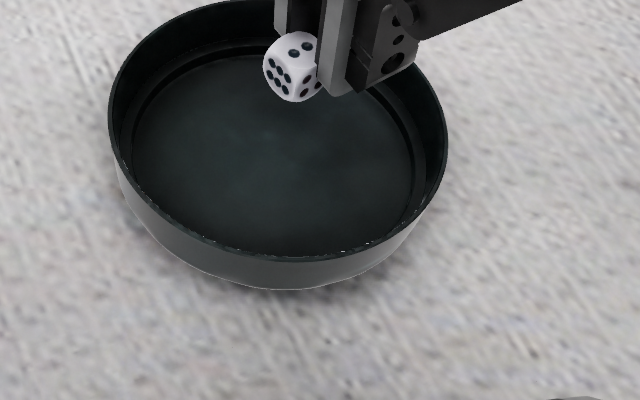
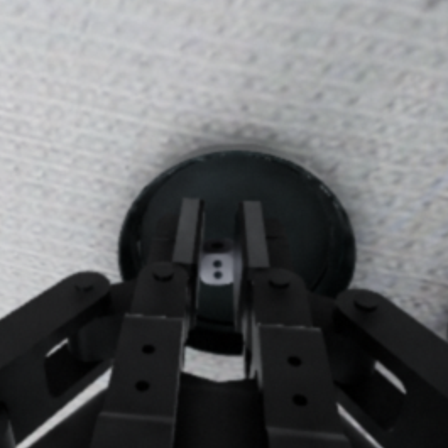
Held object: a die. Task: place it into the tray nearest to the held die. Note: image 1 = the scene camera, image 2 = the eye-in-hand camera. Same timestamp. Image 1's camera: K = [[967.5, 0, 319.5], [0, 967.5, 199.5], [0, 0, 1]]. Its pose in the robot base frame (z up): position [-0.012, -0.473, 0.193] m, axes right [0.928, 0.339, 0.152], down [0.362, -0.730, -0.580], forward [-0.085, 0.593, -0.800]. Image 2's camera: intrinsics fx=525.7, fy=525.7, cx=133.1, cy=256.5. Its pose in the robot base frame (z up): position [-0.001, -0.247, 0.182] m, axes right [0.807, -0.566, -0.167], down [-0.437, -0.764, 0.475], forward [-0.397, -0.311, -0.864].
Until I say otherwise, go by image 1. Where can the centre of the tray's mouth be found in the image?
[282, 116]

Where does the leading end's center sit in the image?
[293, 82]

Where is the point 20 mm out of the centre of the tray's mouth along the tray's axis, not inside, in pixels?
[293, 57]

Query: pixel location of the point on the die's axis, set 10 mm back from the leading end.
[299, 54]

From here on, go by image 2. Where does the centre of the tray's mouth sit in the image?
[231, 264]

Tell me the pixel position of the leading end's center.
[218, 252]

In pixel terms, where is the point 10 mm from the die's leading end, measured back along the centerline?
[217, 267]

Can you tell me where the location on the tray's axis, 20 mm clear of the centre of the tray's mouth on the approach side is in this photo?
[231, 295]

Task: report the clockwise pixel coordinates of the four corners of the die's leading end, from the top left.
[200, 238], [235, 237], [235, 267], [202, 267]

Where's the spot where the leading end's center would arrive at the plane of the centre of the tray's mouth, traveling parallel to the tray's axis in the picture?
[218, 247]

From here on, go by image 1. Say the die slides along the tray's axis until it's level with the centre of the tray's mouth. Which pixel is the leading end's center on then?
[291, 93]

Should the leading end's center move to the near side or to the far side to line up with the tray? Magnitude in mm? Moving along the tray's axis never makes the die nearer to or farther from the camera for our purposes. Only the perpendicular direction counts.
7.9 mm to the near side

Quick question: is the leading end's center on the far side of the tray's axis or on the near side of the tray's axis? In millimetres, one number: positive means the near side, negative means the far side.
-7.9

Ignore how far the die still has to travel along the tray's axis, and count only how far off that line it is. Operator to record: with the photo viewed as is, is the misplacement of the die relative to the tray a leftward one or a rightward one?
Rightward

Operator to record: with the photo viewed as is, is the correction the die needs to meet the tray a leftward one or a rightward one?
Leftward

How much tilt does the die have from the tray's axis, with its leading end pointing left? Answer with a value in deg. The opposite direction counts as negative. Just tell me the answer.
+0.4

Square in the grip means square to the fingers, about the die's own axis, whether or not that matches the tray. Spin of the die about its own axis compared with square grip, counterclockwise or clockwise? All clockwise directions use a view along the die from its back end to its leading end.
Counterclockwise

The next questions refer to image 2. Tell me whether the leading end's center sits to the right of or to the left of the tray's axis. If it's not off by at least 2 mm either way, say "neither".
Left

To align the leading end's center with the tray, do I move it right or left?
Right
